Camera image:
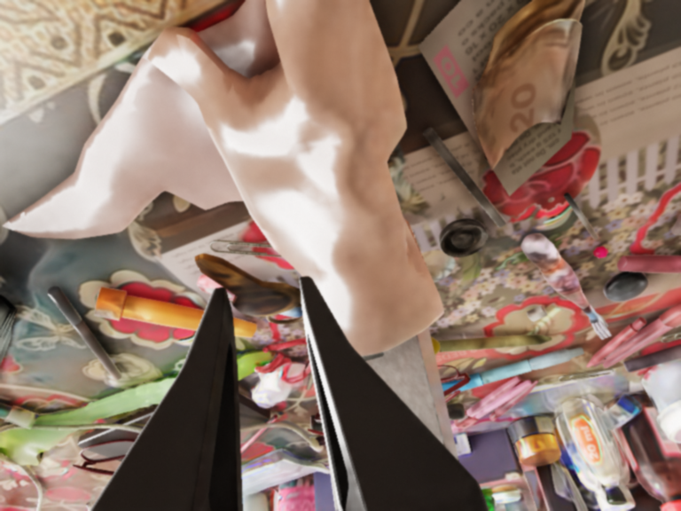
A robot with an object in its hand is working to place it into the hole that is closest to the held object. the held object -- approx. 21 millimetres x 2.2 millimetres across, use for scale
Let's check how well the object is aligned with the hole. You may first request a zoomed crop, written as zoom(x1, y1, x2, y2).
zoom(180, 150, 460, 430)
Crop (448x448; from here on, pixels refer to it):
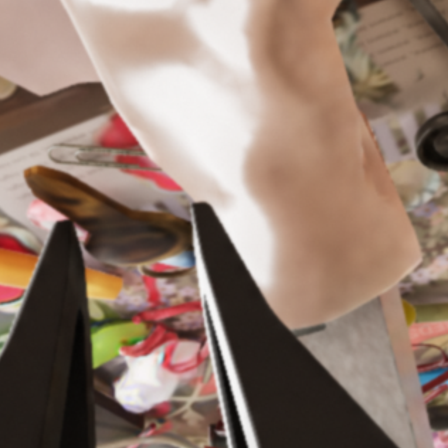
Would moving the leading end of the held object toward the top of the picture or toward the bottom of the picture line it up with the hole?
Up
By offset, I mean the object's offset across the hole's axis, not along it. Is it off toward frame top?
No
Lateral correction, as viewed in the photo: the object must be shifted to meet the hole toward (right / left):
Left
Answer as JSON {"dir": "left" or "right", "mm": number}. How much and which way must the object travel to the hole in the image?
{"dir": "left", "mm": 4}
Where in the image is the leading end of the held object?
[192, 272]
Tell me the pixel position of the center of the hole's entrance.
[292, 333]
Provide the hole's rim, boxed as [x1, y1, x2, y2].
[259, 321, 326, 345]
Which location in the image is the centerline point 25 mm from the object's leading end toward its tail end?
[132, 235]
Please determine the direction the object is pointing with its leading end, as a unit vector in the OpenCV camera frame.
[0.37, 0.39, 0.85]
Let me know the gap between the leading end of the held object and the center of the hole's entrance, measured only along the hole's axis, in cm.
7.9
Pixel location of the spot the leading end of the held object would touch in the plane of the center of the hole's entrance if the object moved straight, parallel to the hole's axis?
[303, 343]
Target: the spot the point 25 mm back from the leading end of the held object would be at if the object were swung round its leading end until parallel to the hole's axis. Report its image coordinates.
[133, 234]
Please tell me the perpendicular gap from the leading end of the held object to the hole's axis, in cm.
0.5
